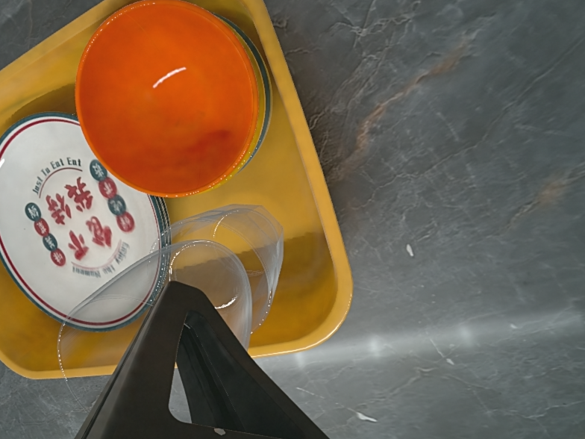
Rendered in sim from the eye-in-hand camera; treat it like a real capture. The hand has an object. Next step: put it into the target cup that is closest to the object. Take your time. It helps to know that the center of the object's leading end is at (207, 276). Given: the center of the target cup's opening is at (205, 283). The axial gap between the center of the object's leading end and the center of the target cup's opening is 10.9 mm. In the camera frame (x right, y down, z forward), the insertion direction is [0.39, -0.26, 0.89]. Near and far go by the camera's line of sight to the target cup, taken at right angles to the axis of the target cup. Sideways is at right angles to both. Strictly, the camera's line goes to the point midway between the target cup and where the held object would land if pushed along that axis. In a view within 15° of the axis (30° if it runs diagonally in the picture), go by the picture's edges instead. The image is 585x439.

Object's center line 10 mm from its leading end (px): (202, 285)
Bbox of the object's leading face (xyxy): [170, 239, 247, 312]
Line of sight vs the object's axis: 34.2°
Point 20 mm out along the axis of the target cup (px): (191, 297)
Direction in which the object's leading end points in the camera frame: [0.31, -0.34, 0.89]
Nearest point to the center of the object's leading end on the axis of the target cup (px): (197, 290)
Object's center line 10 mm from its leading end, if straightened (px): (200, 284)
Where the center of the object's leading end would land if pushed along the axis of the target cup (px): (214, 269)
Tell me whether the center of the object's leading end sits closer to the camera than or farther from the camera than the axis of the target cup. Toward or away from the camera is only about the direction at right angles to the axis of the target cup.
Closer
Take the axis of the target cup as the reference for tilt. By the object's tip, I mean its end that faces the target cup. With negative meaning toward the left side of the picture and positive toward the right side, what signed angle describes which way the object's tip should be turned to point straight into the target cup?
+6.3°
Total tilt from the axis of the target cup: 6.3°
